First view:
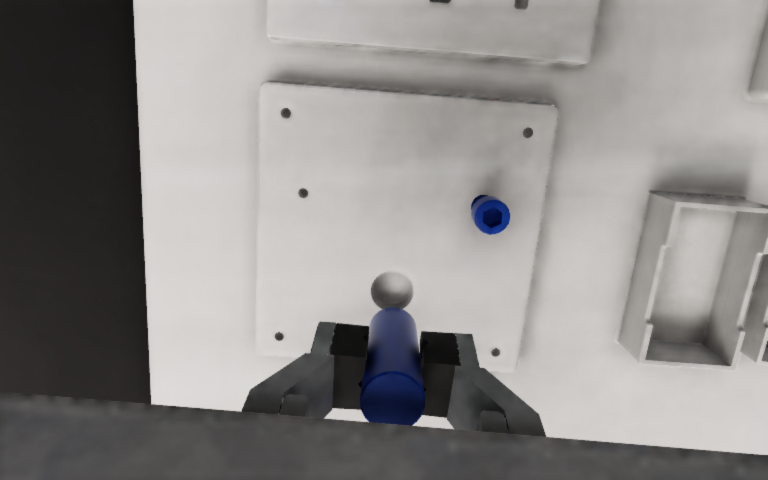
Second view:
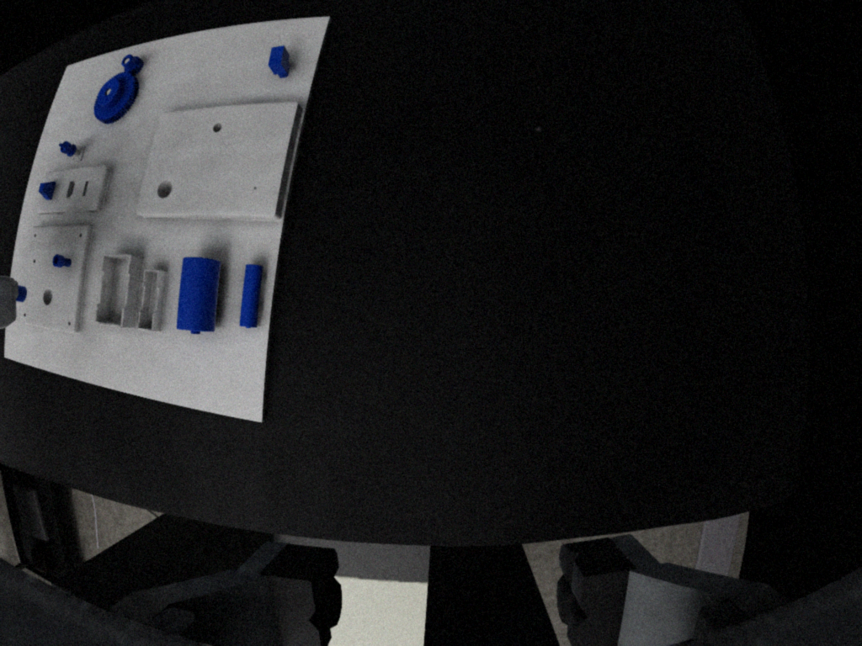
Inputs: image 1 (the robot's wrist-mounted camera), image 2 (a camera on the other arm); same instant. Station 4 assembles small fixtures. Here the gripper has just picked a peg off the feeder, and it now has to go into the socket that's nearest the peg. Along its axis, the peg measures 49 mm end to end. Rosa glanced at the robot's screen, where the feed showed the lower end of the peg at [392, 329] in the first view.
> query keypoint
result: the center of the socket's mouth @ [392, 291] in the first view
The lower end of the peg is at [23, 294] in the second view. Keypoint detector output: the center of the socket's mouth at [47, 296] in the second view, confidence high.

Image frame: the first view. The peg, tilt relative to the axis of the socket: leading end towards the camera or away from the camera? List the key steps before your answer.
If it were straight, the peg would be seen about 25° from end-on
It's seen about 21° from end-on
Its tail end leans 25 - 21 = 4° towards the camera, so its leading end points away from the camera
So: Away
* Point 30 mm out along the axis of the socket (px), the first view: [393, 322]
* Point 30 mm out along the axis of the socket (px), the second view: [27, 294]
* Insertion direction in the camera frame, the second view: [0.03, 0.03, 1.00]
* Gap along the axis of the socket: 35.8 mm
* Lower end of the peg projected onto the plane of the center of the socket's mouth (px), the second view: [47, 297]
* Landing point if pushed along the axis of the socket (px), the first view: [391, 291]
